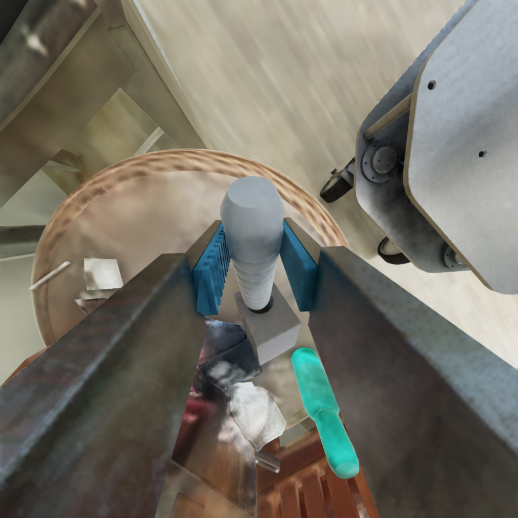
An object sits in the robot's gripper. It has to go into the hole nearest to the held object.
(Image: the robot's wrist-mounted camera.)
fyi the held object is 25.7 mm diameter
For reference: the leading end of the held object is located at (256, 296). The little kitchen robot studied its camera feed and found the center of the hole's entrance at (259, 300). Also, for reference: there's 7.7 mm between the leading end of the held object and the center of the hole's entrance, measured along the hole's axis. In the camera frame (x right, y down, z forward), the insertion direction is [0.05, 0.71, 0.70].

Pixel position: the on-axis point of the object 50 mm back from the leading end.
(255, 275)
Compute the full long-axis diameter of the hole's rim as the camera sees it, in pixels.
27 px
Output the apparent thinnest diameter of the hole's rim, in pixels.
24 px
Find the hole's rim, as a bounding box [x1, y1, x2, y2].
[246, 289, 273, 313]
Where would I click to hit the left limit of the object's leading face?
(243, 298)
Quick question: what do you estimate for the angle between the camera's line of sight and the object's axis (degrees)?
17°
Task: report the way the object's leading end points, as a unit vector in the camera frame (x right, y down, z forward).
[0.00, 0.50, 0.87]
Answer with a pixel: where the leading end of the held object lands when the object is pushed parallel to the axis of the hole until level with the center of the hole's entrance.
(256, 300)
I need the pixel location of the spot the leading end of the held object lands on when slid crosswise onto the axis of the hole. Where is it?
(259, 296)
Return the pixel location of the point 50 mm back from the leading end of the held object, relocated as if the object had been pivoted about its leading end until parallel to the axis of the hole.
(252, 260)
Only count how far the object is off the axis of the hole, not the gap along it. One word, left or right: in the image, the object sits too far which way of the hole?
left
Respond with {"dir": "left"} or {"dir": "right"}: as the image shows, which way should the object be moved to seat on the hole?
{"dir": "right"}
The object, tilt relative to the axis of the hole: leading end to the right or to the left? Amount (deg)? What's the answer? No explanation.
left, 1°
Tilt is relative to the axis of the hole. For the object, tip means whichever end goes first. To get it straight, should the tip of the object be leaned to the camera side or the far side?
Lean it 16° to the camera side.
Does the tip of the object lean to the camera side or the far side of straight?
It leans to the far side, by 16°.
